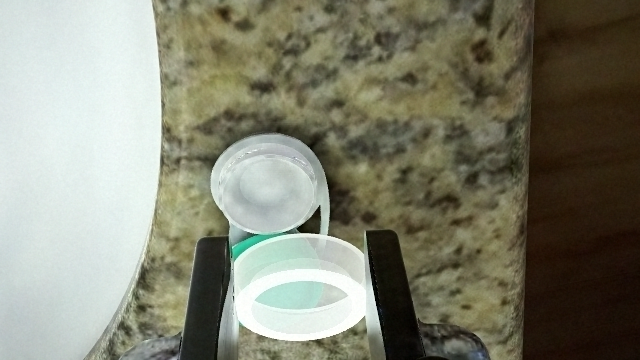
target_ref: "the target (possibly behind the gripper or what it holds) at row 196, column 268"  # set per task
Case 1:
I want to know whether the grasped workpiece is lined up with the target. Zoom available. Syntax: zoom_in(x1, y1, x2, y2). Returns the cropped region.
zoom_in(110, 20, 450, 360)
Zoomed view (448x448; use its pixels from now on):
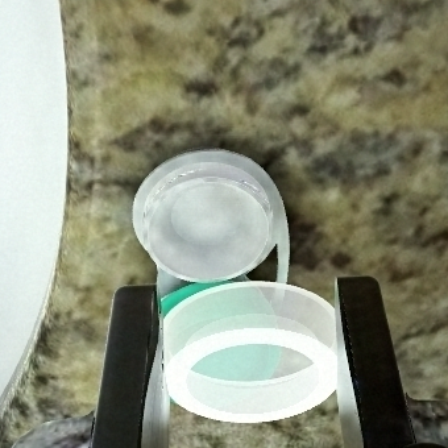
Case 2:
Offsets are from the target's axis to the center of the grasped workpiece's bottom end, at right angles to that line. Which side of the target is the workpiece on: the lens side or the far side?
the lens side
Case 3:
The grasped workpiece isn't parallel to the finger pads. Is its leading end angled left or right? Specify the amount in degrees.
0 deg
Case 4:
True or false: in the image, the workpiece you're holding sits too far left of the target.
False
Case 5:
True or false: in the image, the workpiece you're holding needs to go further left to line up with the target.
True
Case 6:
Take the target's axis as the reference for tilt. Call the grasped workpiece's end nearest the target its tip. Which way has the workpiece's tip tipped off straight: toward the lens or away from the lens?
Toward the lens, by 14°.
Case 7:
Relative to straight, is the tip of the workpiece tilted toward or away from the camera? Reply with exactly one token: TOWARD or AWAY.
TOWARD
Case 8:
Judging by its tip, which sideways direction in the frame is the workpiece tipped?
Right
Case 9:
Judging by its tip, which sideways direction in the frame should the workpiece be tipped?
Left
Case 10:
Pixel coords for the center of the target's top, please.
[208, 232]
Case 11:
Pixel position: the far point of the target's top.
[215, 283]
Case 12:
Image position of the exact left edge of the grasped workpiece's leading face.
[158, 341]
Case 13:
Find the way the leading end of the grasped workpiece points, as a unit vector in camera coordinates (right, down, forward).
[-0.06, -0.75, 0.66]
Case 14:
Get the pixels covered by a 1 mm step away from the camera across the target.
3.9
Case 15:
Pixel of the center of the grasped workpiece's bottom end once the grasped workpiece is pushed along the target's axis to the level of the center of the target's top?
[234, 214]
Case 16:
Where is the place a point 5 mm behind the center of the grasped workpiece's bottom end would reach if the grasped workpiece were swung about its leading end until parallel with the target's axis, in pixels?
[253, 356]
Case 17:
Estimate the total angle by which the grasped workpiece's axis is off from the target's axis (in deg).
14
